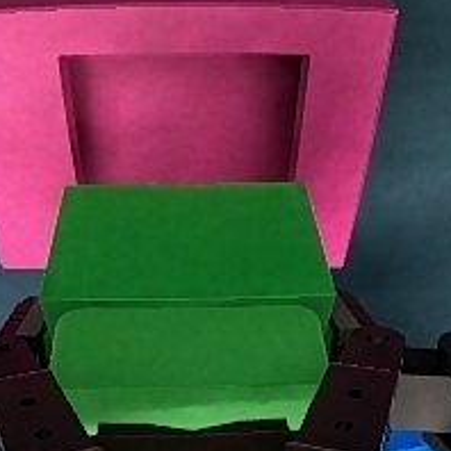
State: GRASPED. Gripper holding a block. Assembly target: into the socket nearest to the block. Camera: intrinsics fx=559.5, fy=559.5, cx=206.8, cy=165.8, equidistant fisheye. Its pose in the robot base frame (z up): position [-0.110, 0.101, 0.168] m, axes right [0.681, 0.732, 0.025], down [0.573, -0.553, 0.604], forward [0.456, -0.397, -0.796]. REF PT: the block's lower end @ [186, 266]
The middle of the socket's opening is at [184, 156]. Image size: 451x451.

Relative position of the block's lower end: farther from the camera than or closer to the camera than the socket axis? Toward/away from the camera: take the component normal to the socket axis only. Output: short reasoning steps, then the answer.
Leading end at [186, 266], socket at [184, 156]
Gap along the axis ≈ 24.0 mm
Pushed straight in, it lands at [186, 211]
Its miss has a component of 54.9 px farther from the camera
Scale that way ≈ 2.52 px/mm
Offset = 54.9 / 2.52 = 21.8 mm
So: farther

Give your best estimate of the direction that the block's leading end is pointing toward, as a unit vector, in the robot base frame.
[-0.02, -0.01, -1.00]

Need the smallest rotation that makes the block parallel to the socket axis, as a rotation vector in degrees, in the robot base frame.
[1, -1, 0]

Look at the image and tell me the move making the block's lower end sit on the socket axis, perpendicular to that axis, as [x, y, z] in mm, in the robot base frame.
[-15.9, 14.8, 0.0]

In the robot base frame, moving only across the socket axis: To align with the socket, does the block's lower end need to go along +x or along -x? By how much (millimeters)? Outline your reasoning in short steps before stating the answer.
Move right ≈ -0.6 mm, along [0.70, 0.71, 0.00]
Move farther from the camera ≈ -21.7 mm, along [0.71, -0.70, 0.00]
x: -0.6 × 0.7 + -21.7 × 0.71 = -15.8 mm
So: 15.8 mm -x

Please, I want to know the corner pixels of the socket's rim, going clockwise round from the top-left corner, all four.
[57, 55], [310, 54], [286, 236], [85, 237]

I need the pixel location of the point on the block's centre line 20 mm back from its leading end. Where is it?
[187, 322]
